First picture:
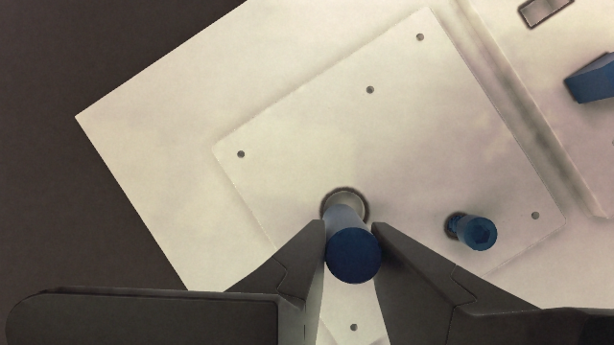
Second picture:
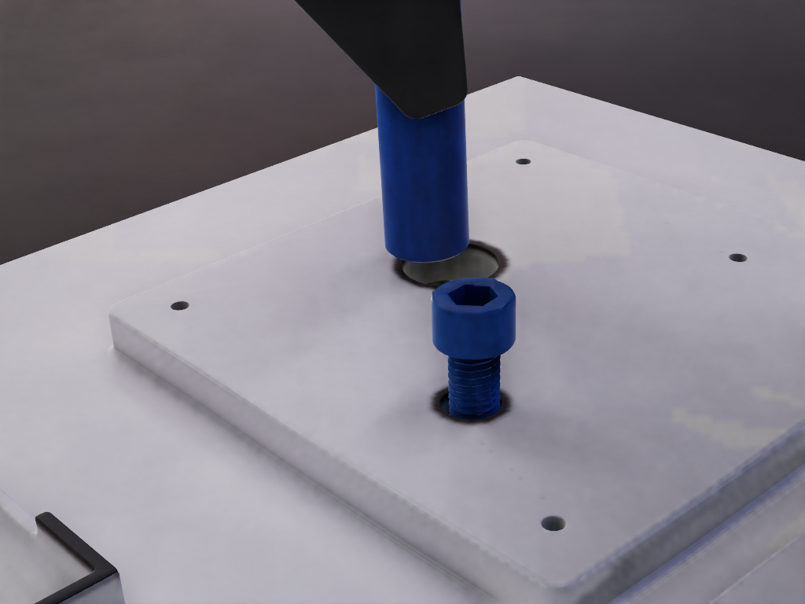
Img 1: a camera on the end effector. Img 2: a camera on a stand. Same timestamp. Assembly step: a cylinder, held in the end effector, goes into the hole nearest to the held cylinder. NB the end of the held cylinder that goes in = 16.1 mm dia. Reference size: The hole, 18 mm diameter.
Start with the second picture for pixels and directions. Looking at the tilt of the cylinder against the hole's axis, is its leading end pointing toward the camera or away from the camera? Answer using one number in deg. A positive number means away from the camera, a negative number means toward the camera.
-0.2

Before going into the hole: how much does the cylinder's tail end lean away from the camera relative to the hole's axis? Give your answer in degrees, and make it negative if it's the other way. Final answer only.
0.2

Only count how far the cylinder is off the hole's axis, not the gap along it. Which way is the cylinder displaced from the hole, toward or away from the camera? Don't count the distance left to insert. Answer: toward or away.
away

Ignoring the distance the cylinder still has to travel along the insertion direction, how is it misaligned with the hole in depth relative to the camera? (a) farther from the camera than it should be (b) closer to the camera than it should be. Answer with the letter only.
a

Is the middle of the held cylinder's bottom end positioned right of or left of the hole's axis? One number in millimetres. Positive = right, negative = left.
-4
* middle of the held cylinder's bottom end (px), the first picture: [340, 222]
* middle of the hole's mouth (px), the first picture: [344, 211]
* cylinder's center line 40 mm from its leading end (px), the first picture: [350, 247]
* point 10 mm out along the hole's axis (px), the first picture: [346, 215]
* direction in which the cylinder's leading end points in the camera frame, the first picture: [0.03, -0.04, 1.00]
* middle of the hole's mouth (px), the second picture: [450, 263]
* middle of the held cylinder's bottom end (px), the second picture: [427, 245]
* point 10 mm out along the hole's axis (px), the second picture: [448, 214]
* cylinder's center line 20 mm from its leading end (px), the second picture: [422, 145]
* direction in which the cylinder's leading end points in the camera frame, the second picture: [0.05, 0.88, 0.47]
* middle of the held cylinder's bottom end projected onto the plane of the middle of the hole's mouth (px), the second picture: [427, 261]
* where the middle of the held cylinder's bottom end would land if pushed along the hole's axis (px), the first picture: [340, 220]

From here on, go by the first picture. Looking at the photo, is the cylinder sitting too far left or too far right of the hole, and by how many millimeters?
Too far left, 2 mm

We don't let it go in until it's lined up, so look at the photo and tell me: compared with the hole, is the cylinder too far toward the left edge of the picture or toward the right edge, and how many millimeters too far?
Toward the left edge, 2 mm
